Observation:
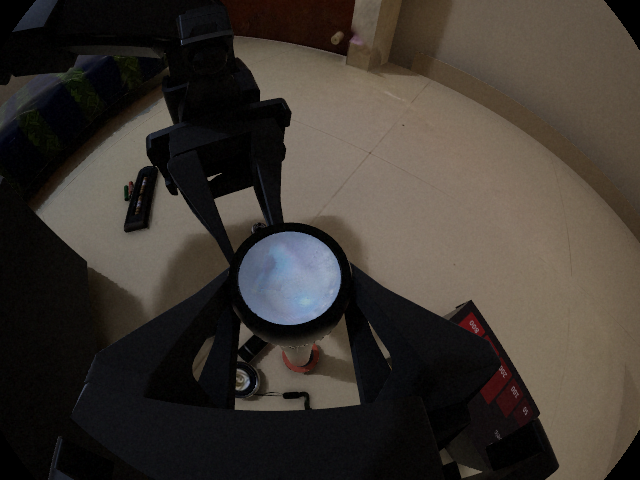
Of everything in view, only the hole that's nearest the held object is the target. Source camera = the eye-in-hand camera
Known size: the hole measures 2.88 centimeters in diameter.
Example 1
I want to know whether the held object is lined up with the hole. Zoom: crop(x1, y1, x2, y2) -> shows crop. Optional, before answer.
crop(250, 310, 350, 410)
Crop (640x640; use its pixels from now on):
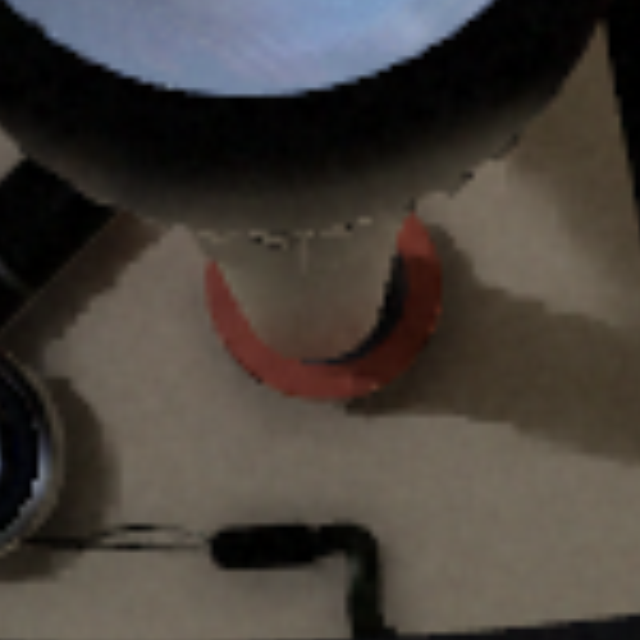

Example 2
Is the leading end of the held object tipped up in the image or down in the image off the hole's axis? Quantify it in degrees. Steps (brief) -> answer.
Leading end at (311, 293)
50 mm back along its center line: (307, 259)
If it were straight, that would be at (314, 265)
The difference has a component of 5.3 px up in the image
At about 5.79 px/mm, that's 5.3 / 5.79 = 0.9 mm
Its upper end leans asin(0.9 / 50) = 1° that way, so its leading end points down in the image
Final answer: Down, 1°

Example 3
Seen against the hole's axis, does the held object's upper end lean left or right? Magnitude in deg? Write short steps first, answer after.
Leading end at (311, 293)
50 mm back along its center line: (307, 259)
If it were straight, that would be at (314, 265)
The difference has a component of 6.6 px left
At about 6.01 px/mm, that's 6.6 / 6.01 = 1.1 mm
Its upper end leans asin(1.1 / 50) = 1° that way, so its leading end points right
Final answer: Left, 1°
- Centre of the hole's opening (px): (324, 284)
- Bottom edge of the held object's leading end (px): (310, 361)
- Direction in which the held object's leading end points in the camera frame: [-0.06, 0.54, 0.84]
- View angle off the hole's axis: 6°
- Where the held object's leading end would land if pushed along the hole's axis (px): (311, 294)
